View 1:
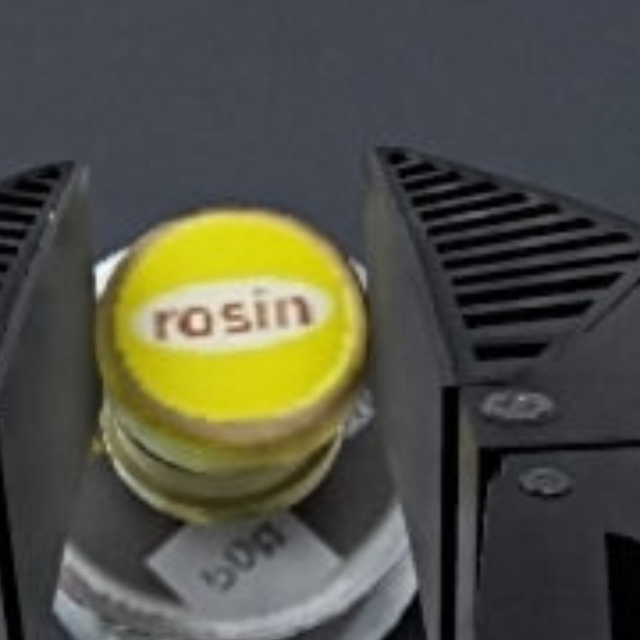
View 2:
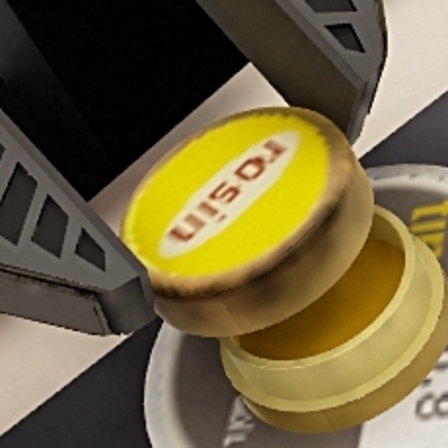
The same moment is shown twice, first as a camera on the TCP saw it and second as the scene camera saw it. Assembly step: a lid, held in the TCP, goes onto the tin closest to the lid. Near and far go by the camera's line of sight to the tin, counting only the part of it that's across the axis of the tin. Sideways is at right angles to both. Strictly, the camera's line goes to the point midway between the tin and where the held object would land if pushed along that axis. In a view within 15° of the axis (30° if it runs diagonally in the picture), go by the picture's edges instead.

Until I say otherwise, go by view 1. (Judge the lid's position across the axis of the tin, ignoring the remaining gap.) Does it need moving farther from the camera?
Yes.

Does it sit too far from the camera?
No.

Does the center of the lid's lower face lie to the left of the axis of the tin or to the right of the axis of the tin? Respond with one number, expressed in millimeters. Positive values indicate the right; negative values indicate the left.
2.1

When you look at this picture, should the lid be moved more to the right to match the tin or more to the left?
left

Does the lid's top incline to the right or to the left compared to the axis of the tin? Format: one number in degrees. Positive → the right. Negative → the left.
1

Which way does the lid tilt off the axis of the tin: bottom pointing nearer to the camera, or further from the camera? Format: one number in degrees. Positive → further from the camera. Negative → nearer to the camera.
1
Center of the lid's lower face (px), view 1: [234, 352]
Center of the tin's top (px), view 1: [218, 370]
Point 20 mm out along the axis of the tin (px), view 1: [205, 280]
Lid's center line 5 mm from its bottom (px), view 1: [233, 330]
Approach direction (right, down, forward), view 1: [0.02, 0.45, 0.89]
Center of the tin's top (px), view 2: [310, 280]
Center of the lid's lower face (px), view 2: [257, 236]
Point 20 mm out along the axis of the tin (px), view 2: [245, 167]
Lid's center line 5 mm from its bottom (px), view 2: [239, 209]
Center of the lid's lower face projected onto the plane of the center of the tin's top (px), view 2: [285, 283]
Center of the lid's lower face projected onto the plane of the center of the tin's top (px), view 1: [238, 389]

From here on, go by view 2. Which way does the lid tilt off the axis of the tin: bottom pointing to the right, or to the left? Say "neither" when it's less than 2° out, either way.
neither
